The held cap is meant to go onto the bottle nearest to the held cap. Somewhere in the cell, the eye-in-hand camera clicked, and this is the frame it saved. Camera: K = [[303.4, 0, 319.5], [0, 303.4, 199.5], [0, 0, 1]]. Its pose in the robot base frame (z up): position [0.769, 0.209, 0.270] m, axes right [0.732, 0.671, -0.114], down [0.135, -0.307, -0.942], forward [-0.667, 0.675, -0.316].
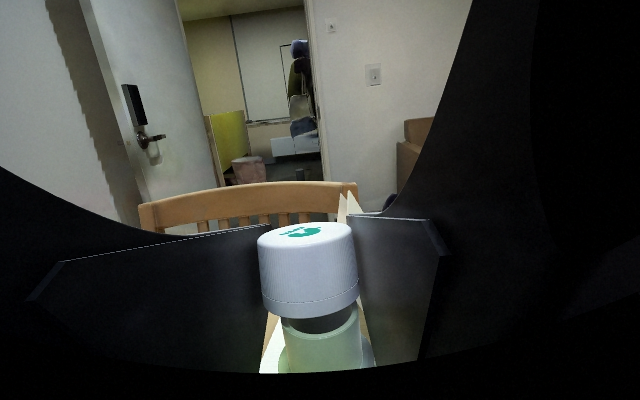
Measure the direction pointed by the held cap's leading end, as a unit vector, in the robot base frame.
[0.13, -0.14, -0.98]
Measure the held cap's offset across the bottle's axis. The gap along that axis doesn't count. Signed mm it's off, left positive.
1.6 mm
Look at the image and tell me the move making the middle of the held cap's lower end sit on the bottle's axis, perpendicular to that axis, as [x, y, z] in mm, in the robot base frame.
[2.2, 0.2, 0.0]
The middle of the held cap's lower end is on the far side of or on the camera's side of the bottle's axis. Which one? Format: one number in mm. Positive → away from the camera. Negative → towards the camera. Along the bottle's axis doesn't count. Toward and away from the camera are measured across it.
1.5
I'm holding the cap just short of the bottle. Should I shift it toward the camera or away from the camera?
I should shift it toward the camera.
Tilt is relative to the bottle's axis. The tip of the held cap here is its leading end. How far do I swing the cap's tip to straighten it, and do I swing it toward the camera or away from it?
11°, away from the camera
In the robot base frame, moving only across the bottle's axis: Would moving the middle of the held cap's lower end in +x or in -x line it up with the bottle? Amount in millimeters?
+x, 2.2 mm
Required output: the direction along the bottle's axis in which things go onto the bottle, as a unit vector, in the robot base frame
[0.00, 0.00, -1.00]
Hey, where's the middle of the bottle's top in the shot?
(319, 309)
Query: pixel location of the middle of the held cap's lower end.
(312, 293)
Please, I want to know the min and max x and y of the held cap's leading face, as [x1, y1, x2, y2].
[263, 275, 360, 319]
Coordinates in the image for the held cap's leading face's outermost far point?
(309, 276)
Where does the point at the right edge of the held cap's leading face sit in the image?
(359, 287)
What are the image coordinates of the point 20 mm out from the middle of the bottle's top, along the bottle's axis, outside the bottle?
(311, 254)
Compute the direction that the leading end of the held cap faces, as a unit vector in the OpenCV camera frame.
[0.12, 0.99, 0.12]
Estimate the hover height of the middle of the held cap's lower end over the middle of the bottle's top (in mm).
5.1 mm
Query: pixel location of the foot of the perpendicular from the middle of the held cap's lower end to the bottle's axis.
(317, 296)
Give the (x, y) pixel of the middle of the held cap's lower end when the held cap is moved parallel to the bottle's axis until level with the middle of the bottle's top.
(313, 307)
